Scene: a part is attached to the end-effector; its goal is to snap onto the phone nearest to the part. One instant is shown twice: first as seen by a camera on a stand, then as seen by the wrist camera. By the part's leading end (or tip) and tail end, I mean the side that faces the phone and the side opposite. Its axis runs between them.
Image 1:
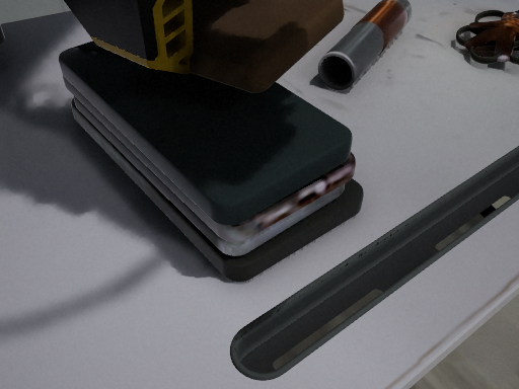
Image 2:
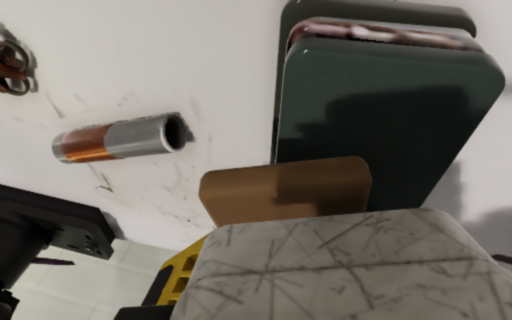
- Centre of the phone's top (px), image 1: (190, 88)
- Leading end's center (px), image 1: (228, 35)
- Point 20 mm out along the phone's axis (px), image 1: (187, 49)
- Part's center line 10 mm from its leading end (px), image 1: (222, 16)
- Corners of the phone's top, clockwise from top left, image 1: (50, 51), (171, 14), (363, 135), (222, 210)
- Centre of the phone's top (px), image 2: (343, 197)
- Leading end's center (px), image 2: (290, 219)
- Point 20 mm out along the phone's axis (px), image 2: (342, 230)
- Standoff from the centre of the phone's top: 19 mm
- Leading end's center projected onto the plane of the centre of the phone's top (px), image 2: (296, 190)
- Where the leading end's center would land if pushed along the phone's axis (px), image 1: (229, 71)
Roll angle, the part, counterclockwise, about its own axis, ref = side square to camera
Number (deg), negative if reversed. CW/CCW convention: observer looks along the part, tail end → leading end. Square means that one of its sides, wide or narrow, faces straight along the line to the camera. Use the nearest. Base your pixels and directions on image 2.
3
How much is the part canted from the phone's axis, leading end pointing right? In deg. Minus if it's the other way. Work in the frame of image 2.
-13
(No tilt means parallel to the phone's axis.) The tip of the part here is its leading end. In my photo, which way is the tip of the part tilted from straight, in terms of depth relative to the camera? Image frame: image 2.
Toward the camera
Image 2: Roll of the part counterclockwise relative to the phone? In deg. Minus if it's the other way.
11
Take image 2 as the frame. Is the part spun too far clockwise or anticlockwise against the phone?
anticlockwise
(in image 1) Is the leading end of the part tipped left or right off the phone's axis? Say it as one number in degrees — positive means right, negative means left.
14
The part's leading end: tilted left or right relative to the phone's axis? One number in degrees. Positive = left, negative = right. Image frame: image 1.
-14
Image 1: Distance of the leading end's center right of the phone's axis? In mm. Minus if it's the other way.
19
